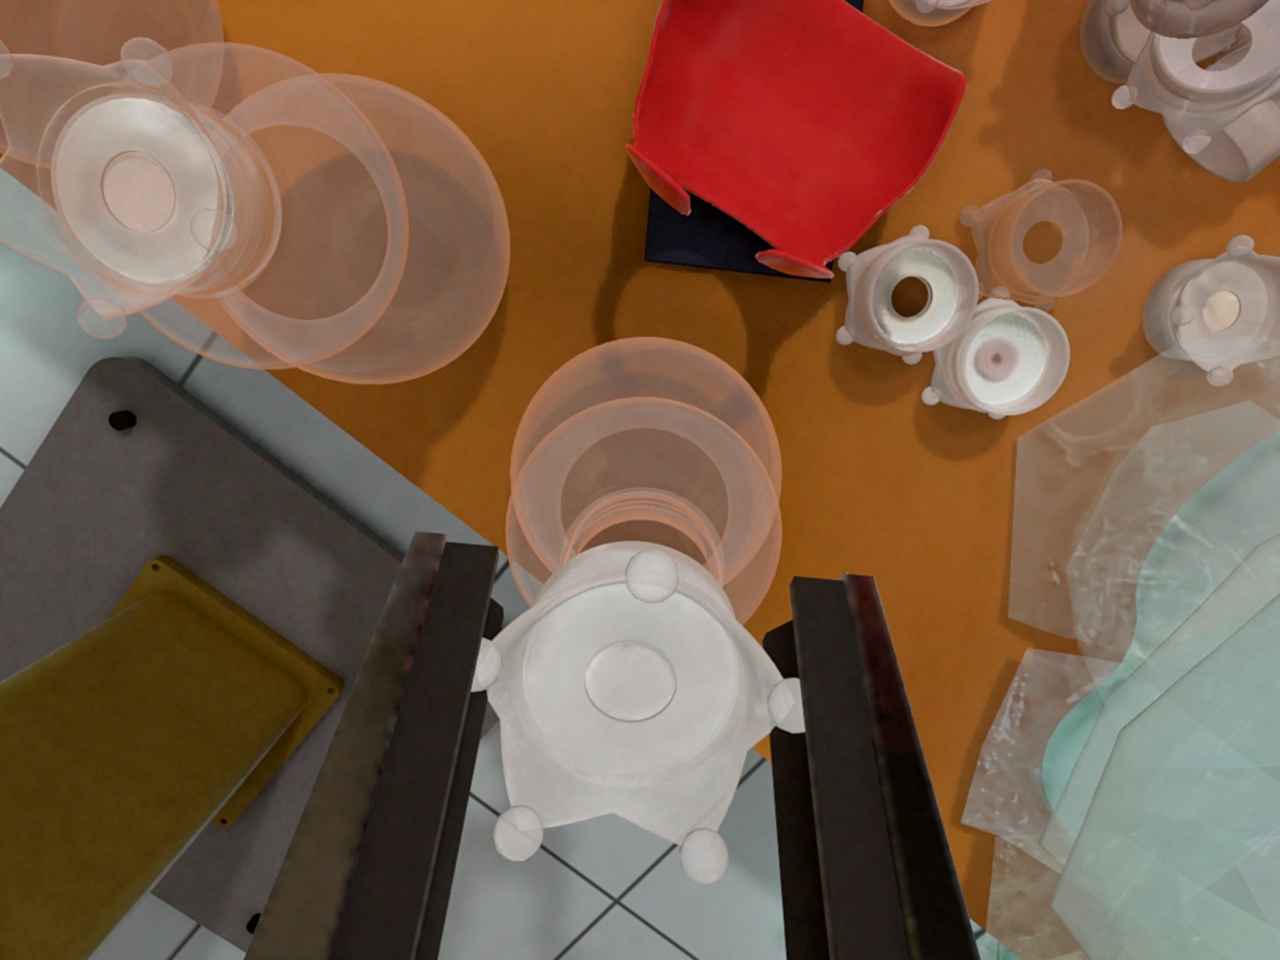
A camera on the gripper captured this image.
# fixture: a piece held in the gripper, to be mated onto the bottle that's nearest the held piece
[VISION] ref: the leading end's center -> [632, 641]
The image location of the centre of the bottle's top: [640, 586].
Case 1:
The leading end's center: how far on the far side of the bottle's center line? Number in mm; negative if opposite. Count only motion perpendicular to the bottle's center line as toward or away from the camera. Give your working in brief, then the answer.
Leading end at [632, 641], bottle at [640, 586]
Gap along the axis ≈ 31.7 mm
Pushed straight on, it lands at [636, 575]
Its miss has a component of 11.1 px towards the camera
Scale that way ≈ 4.11 px/mm
Offset = 11.1 / 4.11 = 2.7 mm
Final answer: -2.7
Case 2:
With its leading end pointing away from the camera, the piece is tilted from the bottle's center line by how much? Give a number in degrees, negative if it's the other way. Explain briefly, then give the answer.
Leading end at [632, 641]
30 mm back along its center line: [628, 737]
If it were straight, that would be at [626, 740]
The difference has a component of 3.8 px towards the camera
At about 6.2 px/mm, that's 3.8 / 6.2 = 0.6 mm
Its tail end leans asin(0.6 / 30) = 1° that way, so its leading end points away from the camera
Final answer: 1
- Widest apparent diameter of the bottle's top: 161 px
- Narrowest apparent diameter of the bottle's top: 147 px
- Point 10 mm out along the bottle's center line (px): [639, 605]
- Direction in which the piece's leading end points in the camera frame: [0.01, -0.23, 0.97]
